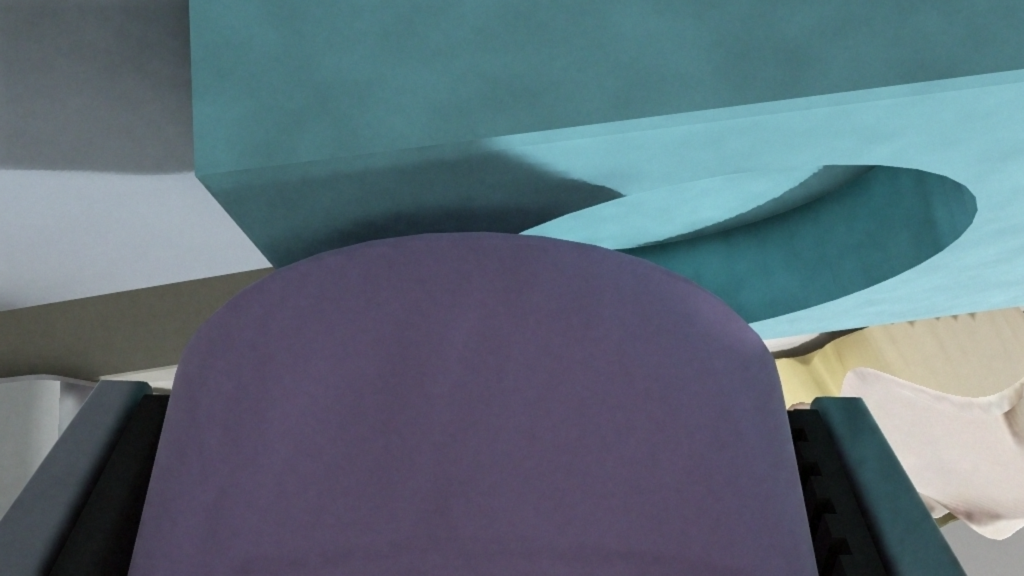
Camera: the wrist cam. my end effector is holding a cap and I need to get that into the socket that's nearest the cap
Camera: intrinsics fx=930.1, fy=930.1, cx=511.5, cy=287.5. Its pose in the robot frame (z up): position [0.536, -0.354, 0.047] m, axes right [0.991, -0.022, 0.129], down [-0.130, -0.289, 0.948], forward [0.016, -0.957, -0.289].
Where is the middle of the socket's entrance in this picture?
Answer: [694, 278]

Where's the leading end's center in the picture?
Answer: [480, 406]

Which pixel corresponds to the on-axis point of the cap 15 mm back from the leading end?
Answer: [478, 559]

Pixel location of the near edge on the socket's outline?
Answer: [718, 176]

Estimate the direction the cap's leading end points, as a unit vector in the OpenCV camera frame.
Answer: [0.00, -0.82, 0.58]

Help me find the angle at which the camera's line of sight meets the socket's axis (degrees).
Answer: 74°

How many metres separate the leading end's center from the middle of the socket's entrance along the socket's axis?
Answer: 0.0122 m

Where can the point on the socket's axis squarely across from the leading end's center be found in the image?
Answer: [716, 388]

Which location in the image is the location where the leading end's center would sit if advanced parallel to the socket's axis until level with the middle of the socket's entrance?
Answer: [466, 286]

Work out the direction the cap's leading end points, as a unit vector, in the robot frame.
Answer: [0.11, -0.32, -0.94]

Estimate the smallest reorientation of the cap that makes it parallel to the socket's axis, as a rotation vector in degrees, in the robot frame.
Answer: [18, 7, 0]

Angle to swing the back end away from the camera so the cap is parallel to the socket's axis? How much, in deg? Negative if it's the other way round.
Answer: 19

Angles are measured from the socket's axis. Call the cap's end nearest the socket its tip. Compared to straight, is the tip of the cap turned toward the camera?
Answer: No

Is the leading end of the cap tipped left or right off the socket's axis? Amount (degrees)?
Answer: right, 5°

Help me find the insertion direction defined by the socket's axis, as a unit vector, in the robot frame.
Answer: [0.00, 0.00, -1.00]

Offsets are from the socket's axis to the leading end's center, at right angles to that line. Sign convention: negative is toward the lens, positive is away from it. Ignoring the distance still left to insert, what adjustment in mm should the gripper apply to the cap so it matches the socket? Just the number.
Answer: 10.3

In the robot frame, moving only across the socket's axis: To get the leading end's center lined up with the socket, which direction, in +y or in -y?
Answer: -y
